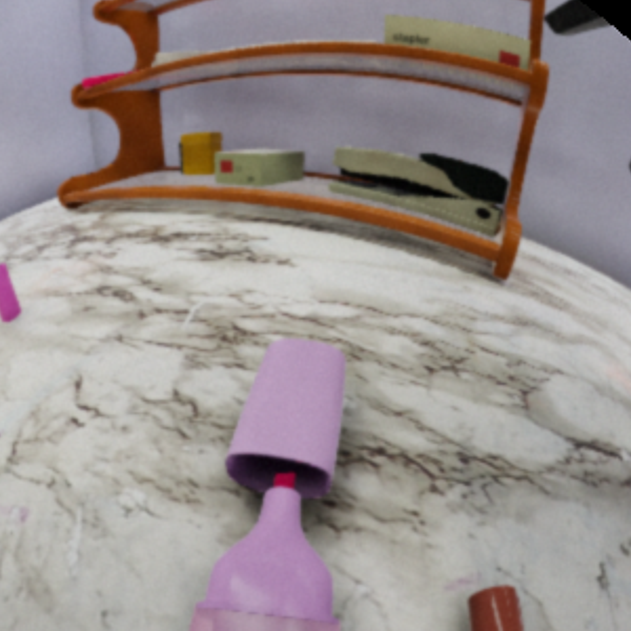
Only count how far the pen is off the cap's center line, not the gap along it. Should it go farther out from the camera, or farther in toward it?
Farther out from the camera, 4 mm.
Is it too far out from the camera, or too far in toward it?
Too far in toward the camera, 4 mm.
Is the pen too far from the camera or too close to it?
Too close to the camera, by 4 mm.
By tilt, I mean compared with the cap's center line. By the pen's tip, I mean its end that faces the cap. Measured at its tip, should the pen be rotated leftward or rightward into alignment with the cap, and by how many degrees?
Rightward, 5.4°
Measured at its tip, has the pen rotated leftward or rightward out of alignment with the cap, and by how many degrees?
Leftward, 5.4°
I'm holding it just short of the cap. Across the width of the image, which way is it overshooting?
To the right.
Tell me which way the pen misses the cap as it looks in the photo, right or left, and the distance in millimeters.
Right, 1 millimeter
